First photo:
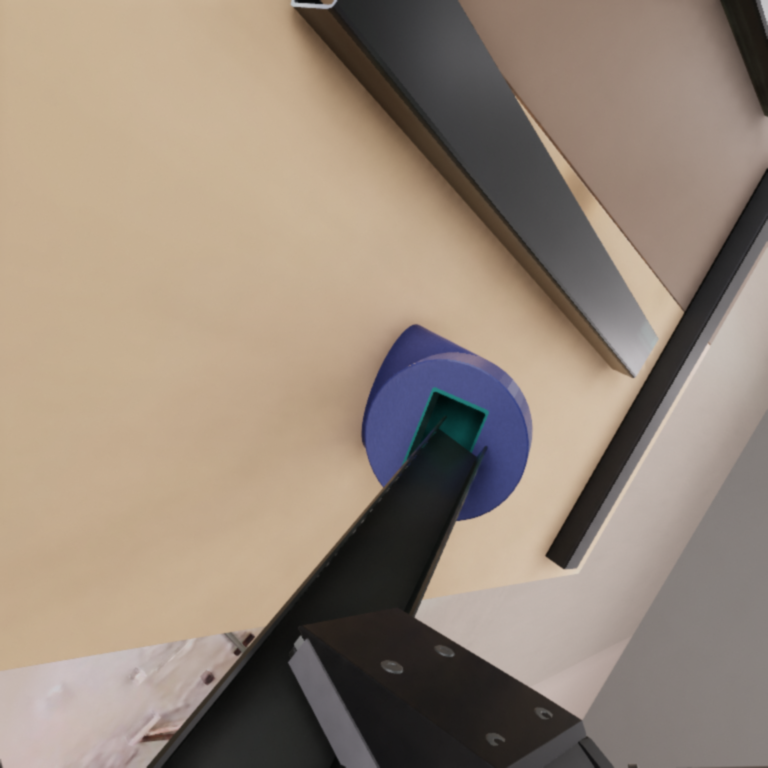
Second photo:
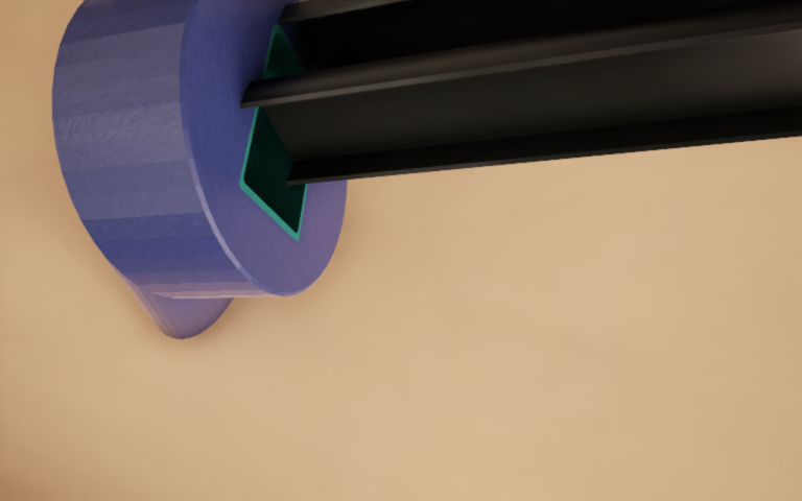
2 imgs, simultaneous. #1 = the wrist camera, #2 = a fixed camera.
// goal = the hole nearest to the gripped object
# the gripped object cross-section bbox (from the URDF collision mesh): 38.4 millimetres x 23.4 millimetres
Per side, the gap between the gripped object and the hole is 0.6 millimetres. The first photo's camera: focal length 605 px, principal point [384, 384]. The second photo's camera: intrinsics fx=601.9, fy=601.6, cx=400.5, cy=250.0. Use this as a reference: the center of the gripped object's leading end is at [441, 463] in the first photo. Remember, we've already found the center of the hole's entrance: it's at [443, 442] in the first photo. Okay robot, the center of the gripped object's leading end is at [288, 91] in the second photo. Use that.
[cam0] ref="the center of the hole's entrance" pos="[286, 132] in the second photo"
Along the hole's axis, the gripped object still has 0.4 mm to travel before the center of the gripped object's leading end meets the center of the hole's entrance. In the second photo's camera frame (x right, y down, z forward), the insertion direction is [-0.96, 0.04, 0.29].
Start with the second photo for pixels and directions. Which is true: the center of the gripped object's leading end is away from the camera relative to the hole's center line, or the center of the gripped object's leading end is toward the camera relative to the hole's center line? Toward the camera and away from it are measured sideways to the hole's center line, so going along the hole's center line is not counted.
Away
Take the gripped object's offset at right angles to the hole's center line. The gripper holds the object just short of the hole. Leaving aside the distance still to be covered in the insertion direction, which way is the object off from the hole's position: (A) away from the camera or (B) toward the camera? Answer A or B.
A
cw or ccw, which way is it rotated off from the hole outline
cw
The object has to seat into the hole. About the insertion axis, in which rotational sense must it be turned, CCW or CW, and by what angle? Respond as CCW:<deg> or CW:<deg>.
CCW:13.5
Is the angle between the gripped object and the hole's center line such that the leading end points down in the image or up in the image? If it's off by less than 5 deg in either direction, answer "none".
none
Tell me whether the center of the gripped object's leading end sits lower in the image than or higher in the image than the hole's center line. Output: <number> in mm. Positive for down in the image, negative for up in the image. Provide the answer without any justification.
-9
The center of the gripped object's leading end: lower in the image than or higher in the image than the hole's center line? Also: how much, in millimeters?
9 mm higher
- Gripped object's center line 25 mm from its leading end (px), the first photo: [430, 481]
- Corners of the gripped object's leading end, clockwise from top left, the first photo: [445, 414], [488, 446], [438, 510], [397, 478]
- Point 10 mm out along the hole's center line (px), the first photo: [438, 447]
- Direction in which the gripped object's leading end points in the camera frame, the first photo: [0.28, -0.17, 0.95]
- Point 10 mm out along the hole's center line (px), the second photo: [327, 128]
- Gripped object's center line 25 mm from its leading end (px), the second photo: [391, 75]
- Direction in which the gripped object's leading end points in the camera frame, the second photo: [-0.95, 0.05, 0.31]
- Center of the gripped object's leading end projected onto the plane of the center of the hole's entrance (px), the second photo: [286, 91]
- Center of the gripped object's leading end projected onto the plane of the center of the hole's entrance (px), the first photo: [442, 463]
